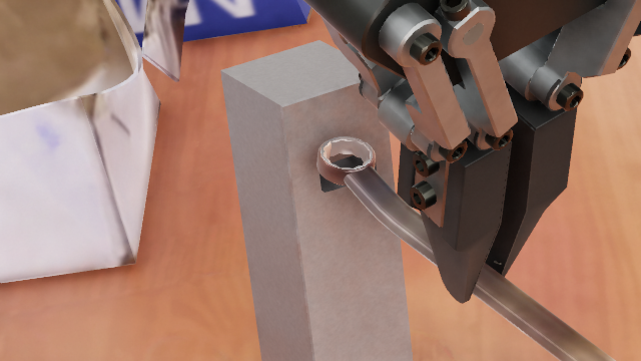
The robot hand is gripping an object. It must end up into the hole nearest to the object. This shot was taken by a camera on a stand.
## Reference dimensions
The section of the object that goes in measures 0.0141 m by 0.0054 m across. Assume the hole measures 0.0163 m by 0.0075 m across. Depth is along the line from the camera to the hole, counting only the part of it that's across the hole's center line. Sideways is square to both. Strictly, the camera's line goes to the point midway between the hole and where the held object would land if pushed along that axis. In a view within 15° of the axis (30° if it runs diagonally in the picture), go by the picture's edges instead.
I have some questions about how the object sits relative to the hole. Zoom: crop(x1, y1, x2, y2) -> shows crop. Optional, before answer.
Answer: crop(230, 20, 450, 240)
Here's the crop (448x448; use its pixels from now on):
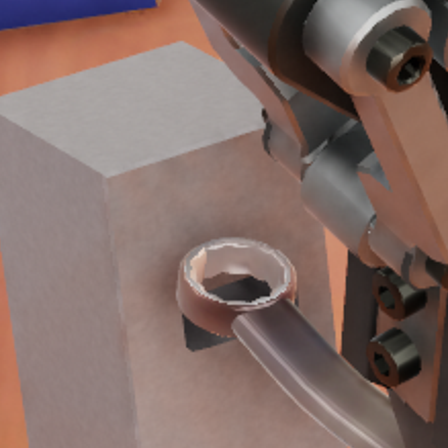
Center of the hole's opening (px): (240, 308)
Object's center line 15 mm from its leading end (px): (279, 318)
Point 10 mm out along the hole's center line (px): (282, 333)
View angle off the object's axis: 53.7 deg
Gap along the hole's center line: 2.1 mm
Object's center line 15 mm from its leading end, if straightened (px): (262, 294)
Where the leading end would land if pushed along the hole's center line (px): (190, 251)
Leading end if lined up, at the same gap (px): (249, 313)

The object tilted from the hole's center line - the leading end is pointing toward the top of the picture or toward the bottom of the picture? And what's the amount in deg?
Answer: 5.5 deg up

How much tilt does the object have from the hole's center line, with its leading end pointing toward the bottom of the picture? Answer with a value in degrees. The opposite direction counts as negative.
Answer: -5.5

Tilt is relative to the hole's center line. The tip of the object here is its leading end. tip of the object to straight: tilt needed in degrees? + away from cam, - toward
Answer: +18.1°

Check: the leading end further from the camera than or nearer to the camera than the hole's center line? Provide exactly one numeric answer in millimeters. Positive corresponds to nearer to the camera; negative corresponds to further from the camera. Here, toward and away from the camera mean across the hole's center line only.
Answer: 11.0

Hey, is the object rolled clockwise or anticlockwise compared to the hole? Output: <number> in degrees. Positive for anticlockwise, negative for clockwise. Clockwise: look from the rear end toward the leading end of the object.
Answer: 0.9
